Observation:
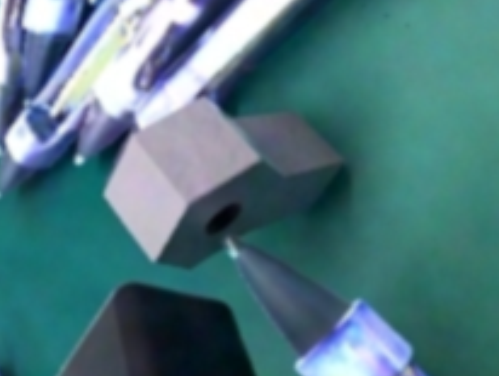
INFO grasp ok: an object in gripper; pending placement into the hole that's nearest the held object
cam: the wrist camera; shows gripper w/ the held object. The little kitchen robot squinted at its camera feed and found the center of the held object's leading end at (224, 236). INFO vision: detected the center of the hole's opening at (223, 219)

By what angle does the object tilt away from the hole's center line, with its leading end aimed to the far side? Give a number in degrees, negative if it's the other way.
-11

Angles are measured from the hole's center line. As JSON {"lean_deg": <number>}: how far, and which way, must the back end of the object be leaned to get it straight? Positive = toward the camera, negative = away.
{"lean_deg": 11}

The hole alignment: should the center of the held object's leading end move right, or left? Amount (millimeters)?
right, 2.4 mm

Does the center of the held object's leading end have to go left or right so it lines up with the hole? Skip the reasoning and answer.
right
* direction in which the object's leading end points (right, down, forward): [-0.74, -0.61, 0.29]
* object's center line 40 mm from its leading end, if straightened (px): (336, 364)
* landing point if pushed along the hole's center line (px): (215, 226)
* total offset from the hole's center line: 2.5 mm
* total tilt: 13 degrees
